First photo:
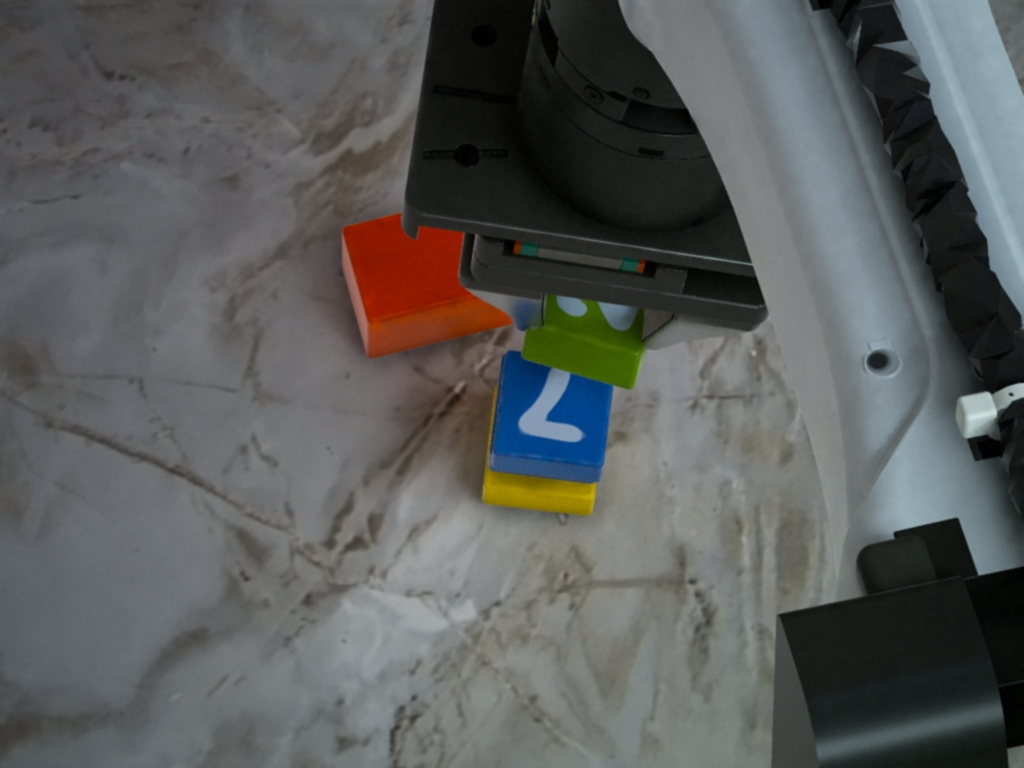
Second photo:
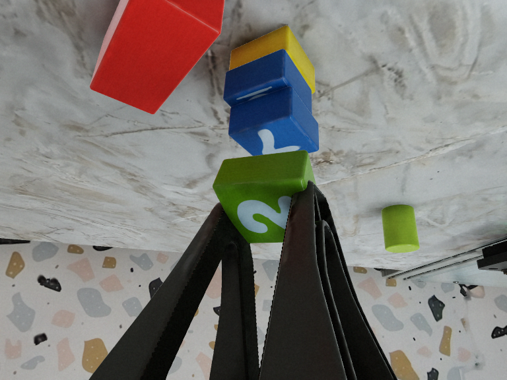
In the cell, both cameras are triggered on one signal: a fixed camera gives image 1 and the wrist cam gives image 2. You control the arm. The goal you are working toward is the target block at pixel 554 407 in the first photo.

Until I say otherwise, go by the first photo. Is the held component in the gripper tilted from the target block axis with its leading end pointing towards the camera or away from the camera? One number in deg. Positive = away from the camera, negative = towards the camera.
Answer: -23
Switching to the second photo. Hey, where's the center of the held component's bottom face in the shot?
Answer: (274, 185)
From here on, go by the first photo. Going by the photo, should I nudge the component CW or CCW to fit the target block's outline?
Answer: Nudge it 11° CCW.
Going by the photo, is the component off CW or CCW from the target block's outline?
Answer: It's off 11° CW.
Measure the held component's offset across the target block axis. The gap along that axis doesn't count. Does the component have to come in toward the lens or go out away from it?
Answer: in
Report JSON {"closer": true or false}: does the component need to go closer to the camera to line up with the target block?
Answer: {"closer": true}
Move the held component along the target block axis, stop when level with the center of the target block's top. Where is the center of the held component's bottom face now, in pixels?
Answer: (585, 369)
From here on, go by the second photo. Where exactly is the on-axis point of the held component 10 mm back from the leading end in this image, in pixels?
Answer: (269, 206)
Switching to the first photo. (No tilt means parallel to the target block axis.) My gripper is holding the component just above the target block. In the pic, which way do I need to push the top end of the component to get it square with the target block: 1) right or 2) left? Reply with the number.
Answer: 2
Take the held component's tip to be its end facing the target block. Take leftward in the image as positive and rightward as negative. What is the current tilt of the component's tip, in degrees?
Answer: 2°
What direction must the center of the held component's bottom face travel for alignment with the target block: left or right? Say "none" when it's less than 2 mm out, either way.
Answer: Left
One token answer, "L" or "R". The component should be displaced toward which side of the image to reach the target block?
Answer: L
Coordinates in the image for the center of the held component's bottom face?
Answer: (590, 336)
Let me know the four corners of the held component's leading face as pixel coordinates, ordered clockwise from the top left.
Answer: (550, 280), (661, 312), (632, 393), (519, 360)
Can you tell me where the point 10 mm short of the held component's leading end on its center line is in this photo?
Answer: (596, 308)
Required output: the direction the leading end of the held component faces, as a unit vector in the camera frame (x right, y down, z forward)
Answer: [-0.12, 0.66, 0.74]
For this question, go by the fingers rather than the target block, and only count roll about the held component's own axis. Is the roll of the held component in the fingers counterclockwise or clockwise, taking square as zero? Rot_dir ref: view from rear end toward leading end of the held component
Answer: Clockwise
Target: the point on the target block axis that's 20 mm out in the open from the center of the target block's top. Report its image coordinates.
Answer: (558, 380)
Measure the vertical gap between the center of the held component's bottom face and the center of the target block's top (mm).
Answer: 24 mm
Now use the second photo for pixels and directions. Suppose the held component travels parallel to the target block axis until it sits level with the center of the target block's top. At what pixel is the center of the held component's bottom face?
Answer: (276, 126)
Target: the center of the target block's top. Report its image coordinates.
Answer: (274, 144)
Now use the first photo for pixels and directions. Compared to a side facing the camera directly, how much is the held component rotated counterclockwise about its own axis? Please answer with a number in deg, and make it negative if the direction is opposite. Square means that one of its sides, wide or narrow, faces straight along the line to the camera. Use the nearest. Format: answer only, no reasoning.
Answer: -7
